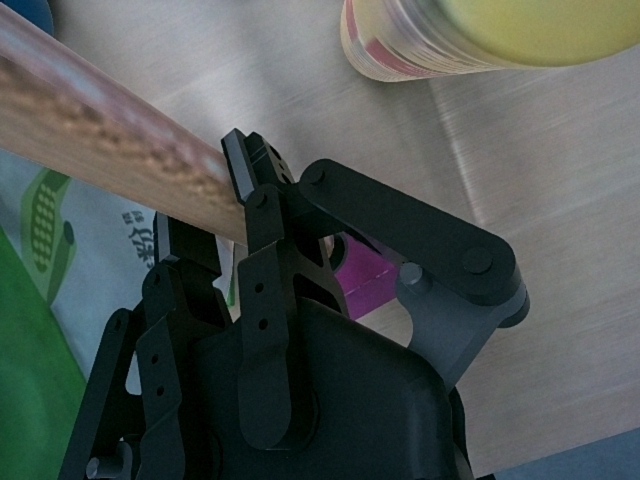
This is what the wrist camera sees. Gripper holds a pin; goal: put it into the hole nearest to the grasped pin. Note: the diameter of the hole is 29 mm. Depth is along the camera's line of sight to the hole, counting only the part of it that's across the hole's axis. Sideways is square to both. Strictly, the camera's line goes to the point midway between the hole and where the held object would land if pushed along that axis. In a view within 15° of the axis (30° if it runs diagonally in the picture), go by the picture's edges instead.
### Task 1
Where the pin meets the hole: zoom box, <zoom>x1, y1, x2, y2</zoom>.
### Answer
<zoom>180, 70, 390, 280</zoom>
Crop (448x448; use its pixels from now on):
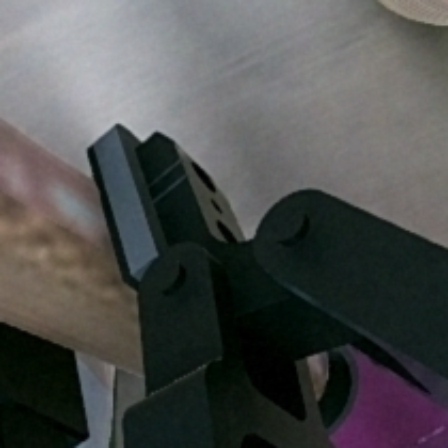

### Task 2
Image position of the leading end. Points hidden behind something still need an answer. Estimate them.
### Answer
x=281, y=374

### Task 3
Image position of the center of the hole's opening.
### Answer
x=300, y=391

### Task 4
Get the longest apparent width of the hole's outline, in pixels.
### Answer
112

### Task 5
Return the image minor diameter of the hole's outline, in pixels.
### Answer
88

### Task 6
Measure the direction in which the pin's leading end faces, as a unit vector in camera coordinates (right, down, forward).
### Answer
[0.45, 0.26, 0.86]

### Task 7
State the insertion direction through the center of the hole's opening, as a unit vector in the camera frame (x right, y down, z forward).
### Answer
[0.46, 0.44, 0.77]

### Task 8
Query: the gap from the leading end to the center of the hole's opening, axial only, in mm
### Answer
10

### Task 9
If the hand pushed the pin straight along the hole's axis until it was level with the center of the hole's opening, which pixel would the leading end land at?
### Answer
x=299, y=390

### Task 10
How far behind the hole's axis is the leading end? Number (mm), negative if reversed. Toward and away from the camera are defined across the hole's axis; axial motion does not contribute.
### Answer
1

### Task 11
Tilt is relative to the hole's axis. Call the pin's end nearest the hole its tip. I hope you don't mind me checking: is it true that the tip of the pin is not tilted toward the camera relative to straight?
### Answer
Yes

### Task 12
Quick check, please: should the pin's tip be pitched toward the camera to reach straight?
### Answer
Yes

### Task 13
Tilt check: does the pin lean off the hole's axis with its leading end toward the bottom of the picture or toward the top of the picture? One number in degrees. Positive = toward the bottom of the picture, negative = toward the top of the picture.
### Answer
-7

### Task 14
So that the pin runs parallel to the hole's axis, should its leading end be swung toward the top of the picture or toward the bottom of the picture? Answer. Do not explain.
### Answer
down
